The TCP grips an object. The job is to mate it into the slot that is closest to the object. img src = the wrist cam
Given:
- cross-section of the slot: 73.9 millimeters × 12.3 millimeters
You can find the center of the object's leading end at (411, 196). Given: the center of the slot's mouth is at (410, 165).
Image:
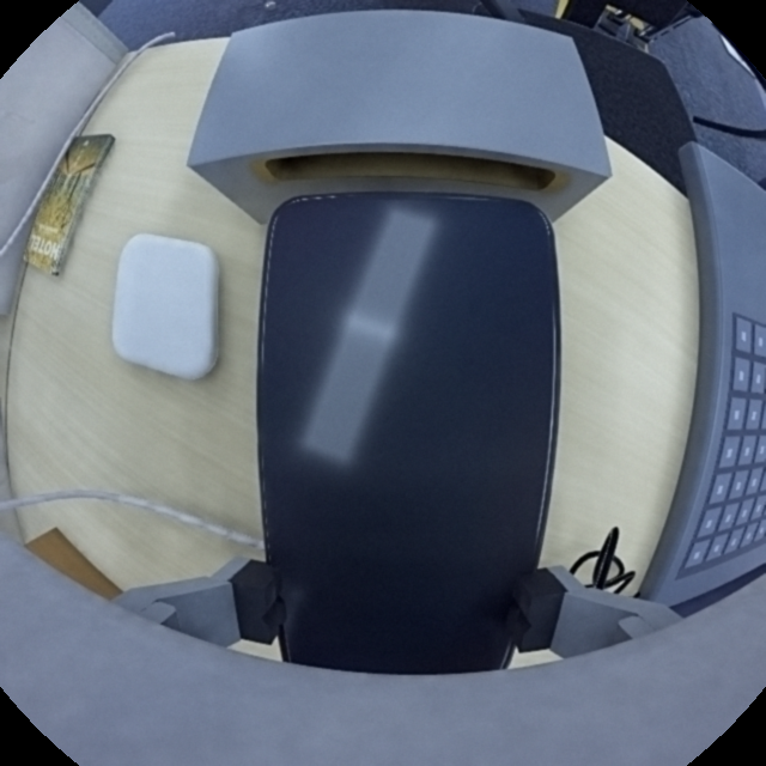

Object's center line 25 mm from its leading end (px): (411, 289)
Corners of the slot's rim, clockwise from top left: (260, 160), (560, 172), (542, 191), (276, 181)
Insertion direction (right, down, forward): [0.04, -0.99, -0.10]
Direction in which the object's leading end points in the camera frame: [0.02, -1.00, -0.02]
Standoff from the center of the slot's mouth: 7.5 mm
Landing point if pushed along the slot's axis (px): (411, 171)
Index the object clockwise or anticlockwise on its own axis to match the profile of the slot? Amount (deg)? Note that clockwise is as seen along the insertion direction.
0 deg
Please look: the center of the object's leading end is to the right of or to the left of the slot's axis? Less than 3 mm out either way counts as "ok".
ok
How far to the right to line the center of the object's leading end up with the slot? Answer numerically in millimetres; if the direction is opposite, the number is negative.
-0.3
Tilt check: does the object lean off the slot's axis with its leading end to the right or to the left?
Left
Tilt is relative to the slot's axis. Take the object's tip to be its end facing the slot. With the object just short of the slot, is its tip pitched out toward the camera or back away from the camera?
Back away from the camera
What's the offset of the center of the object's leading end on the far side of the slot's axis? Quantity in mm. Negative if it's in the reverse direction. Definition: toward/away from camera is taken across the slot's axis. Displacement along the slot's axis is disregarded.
3.6
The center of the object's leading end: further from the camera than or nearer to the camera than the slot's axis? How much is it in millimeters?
Further, 3.6 mm
